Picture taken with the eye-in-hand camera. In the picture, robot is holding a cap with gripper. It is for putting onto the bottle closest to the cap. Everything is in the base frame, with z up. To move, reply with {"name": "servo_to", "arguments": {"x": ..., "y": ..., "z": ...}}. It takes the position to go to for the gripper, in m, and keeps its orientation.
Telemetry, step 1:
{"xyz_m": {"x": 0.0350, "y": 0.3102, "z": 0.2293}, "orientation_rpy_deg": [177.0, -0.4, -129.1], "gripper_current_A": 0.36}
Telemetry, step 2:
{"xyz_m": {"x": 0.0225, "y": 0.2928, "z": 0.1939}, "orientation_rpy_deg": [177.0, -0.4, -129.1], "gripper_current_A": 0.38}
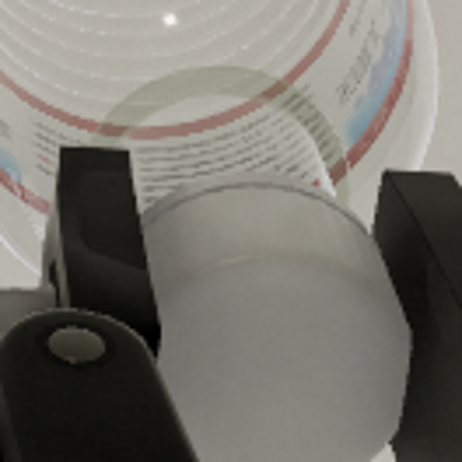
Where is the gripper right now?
{"x": 0.0225, "y": 0.2928, "z": 0.1939}
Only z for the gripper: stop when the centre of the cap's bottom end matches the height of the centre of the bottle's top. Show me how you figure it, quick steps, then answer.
Now at {"x": 0.0225, "y": 0.2928, "z": 0.1939}
Move by {"x": 0.0000, "y": 0.0000, "z": -0.0187}
x: 0.0225 + 0.0000 = 0.0225
y: 0.2928 + 0.0000 = 0.2928
z: 0.1939 - 0.0187 = 0.1752
So: {"name": "servo_to", "arguments": {"x": 0.0225, "y": 0.2928, "z": 0.1752}}
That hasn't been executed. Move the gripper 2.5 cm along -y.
{"name": "servo_to", "arguments": {"x": 0.0225, "y": 0.2678, "z": 0.1939}}
